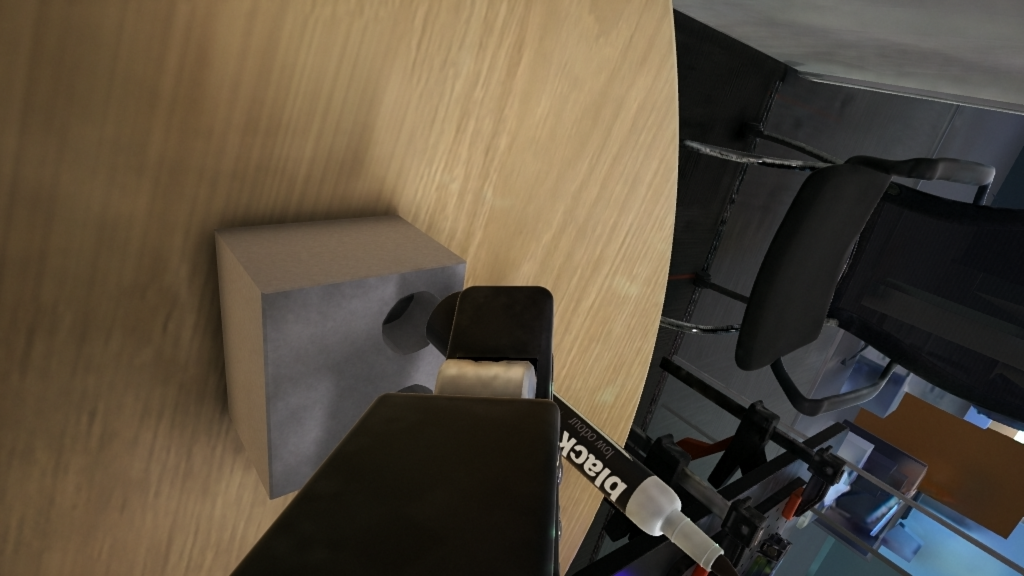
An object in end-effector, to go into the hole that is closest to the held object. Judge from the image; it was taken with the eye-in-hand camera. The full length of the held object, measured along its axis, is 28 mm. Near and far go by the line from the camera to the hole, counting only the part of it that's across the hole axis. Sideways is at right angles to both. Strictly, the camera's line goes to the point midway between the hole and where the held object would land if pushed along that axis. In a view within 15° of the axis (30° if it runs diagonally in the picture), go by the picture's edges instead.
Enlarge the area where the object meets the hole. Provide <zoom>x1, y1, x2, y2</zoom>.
<zoom>290, 170, 510, 390</zoom>
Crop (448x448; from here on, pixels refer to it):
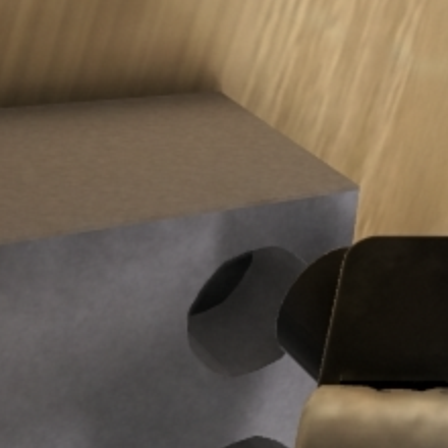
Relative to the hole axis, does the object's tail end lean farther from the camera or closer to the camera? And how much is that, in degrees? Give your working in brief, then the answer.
Leading end at (325, 300)
10 mm back along its center line: (378, 343)
If it were straight, that would be at (370, 338)
The difference has a component of 10.4 px farther from the camera
At about 5.54 px/mm, that's 10.4 / 5.54 = 1.9 mm
Its tail end leans asin(1.9 / 10) = 11° that way, so its leading end points closer to the camera
Final answer: 11° farther
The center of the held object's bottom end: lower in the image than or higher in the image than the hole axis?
Higher
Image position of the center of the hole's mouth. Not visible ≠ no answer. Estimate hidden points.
(253, 312)
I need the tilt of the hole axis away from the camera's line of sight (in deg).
42
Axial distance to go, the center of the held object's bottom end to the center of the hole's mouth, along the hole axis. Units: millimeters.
9.5 mm
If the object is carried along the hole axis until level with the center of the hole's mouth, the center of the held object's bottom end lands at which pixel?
(286, 268)
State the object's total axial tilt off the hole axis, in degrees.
11
